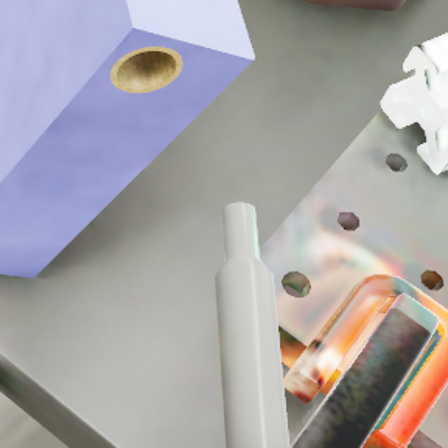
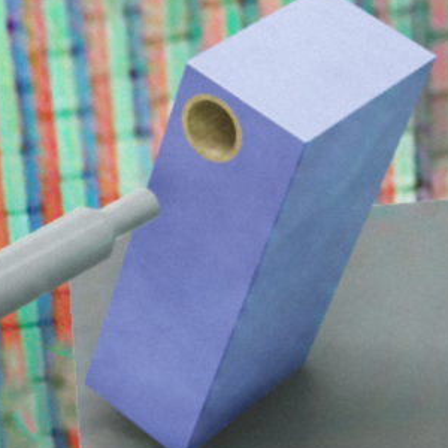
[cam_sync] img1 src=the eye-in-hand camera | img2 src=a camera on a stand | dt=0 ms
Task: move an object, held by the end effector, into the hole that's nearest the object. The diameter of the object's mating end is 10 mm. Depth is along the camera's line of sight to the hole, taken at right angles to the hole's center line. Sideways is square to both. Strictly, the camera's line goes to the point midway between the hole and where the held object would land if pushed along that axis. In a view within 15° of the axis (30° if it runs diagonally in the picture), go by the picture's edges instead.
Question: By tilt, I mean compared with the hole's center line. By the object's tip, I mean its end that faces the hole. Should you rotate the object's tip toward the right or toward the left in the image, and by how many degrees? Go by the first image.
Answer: Toward the left, 9°
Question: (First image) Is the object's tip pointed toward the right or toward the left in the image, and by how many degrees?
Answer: Toward the right, 9°
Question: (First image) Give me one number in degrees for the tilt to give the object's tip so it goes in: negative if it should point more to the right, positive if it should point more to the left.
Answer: +9°
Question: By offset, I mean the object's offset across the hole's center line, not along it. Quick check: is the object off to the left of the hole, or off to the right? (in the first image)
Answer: It's off to the right.
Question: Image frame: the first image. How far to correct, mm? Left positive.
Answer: 9.5 mm
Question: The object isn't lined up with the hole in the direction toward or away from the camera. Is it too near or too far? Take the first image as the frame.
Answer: Too far
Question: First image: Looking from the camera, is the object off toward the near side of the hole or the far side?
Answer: Far side
